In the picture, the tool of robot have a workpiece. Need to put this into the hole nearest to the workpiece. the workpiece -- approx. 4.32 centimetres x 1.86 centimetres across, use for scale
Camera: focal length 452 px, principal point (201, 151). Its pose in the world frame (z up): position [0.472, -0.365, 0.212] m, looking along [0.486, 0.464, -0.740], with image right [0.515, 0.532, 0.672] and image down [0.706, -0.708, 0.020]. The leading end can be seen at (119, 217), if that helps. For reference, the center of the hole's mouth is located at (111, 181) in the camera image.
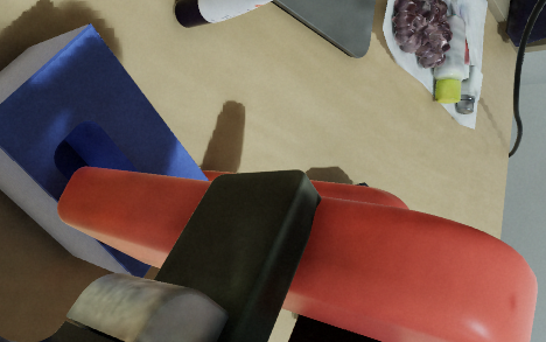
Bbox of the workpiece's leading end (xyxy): [49, 159, 176, 268]
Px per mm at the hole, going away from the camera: 2.5
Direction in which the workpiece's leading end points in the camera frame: [-0.66, -0.01, 0.75]
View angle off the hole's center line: 31 degrees
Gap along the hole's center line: 11.7 mm
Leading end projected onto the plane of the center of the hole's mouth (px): (101, 213)
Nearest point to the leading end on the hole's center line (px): (129, 184)

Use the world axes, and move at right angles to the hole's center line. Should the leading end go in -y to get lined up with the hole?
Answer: No

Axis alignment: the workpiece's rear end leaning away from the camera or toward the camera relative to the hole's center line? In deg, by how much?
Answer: Toward, 1 degree

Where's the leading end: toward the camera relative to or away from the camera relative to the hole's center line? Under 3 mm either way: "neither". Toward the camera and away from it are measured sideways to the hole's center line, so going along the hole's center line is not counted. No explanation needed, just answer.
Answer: neither

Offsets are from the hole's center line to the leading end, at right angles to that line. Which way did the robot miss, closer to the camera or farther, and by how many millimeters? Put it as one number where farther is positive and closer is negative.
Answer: -1.4 mm

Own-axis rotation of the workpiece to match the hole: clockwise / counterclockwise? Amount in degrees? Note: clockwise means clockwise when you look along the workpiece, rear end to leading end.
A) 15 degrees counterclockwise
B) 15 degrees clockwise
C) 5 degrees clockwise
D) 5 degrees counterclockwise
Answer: B

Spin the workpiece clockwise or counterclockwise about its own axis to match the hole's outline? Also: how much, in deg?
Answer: Clockwise, 15 degrees

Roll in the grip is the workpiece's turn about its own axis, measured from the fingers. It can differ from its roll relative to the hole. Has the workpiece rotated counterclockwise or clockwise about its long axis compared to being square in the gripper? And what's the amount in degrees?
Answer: Counterclockwise, 14 degrees

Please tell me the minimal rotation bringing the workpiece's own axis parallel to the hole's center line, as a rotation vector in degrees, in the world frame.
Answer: [0, 1, 0]

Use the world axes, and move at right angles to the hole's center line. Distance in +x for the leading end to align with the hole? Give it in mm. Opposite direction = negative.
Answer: -4.8

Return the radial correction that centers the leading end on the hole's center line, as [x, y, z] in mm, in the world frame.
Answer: [-4.8, 10.3, 0.0]

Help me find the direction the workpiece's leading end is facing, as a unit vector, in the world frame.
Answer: [0.01, 0.00, -1.00]

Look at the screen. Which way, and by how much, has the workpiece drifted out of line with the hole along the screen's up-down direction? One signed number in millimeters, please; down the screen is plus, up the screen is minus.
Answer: +11.2 mm

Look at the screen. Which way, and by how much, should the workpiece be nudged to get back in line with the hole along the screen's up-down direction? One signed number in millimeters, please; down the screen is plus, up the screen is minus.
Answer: -11.2 mm

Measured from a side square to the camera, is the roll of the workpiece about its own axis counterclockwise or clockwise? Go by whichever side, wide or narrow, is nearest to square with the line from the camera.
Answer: Clockwise
